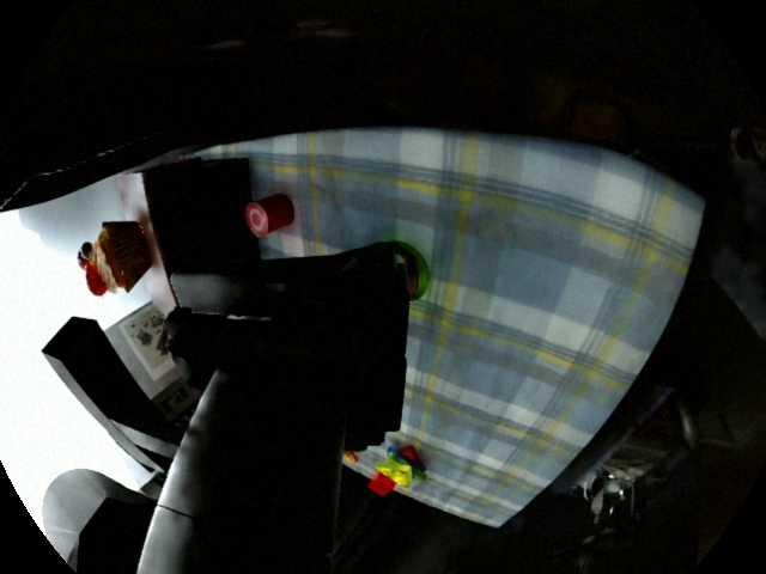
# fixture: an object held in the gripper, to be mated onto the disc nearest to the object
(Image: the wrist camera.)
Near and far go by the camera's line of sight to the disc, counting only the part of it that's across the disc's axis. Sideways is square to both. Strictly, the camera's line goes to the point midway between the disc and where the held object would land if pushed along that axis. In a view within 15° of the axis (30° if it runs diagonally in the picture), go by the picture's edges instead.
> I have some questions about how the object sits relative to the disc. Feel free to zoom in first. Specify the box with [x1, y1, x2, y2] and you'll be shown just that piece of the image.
[320, 200, 460, 340]
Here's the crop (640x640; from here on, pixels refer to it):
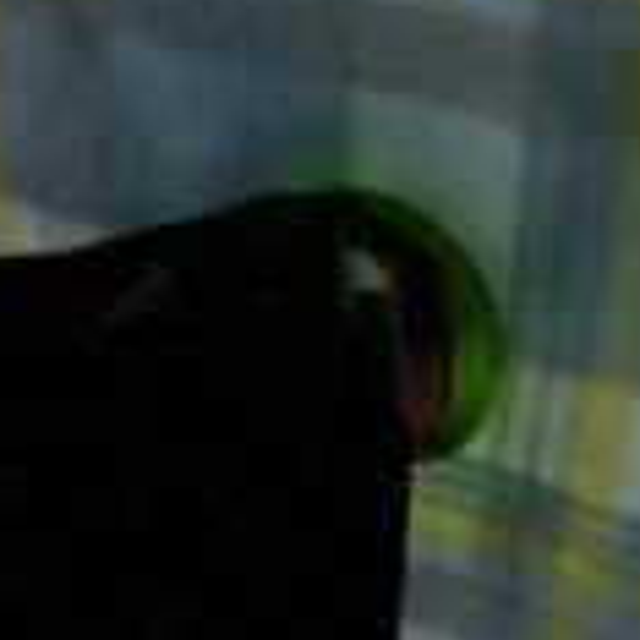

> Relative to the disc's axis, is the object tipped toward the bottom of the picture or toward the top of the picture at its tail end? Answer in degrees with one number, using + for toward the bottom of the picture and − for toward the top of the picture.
7

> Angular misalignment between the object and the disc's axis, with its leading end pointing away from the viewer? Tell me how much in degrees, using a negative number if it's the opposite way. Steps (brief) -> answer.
If it were straight, the object would be seen about 39° from end-on
It's seen about 35° from end-on
Its tail end leans 39 - 35 = 4° toward the viewer, so its leading end points away from the viewer
So: 4

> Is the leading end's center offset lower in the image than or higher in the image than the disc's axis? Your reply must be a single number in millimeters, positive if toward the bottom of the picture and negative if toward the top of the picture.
-3.0

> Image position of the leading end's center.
(312, 342)

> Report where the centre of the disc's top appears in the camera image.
(342, 342)

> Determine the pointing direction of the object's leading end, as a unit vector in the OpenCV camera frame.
[0.36, -0.49, 0.80]

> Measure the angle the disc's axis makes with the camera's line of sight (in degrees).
38°

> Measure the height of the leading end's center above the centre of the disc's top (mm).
4.5 mm

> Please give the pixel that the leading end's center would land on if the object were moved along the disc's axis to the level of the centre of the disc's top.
(326, 329)
